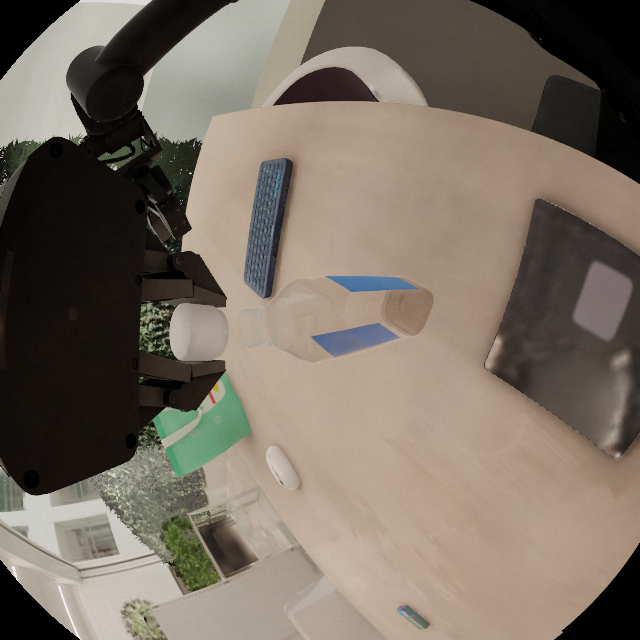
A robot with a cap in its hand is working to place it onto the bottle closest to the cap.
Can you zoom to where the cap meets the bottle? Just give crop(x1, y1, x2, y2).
crop(130, 250, 280, 400)
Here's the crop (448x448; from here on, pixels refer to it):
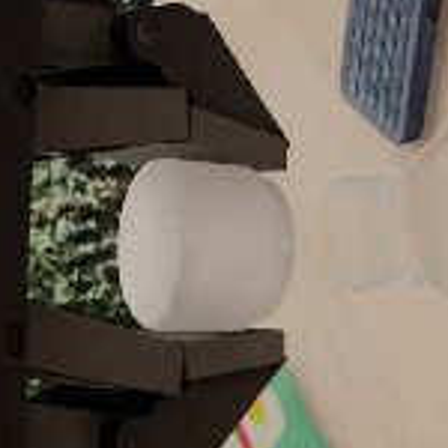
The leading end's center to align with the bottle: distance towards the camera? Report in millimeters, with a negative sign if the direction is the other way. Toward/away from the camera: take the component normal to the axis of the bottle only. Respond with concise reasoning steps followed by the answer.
Leading end at (256, 249), bottle at (348, 234)
Gap along the axis ≈ 24.5 mm
Pushed straight on, it lands at (364, 233)
Its miss has a component of 15.5 px nearer to the camera
Scale that way ≈ 1.93 px/mm
Offset = 15.5 / 1.93 = 8.0 mm
So: -8.0
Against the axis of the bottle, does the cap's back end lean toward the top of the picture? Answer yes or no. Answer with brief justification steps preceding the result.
Leading end at (256, 249)
20 mm back along its center line: (167, 244)
If it were straight, that would be at (161, 263)
The difference has a component of 17.5 px toward the top of the picture
At about 5.34 px/mm, that's 17.5 / 5.34 = 3.3 mm
Its back end leans asin(3.3 / 20) = 9° that way, so its leading end points toward the bottom of the picture
So: Yes
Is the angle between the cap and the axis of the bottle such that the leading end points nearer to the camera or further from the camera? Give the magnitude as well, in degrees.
Further, 14°
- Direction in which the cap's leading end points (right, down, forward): [0.60, 0.07, 0.80]
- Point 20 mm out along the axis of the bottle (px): (264, 246)
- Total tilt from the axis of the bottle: 17°
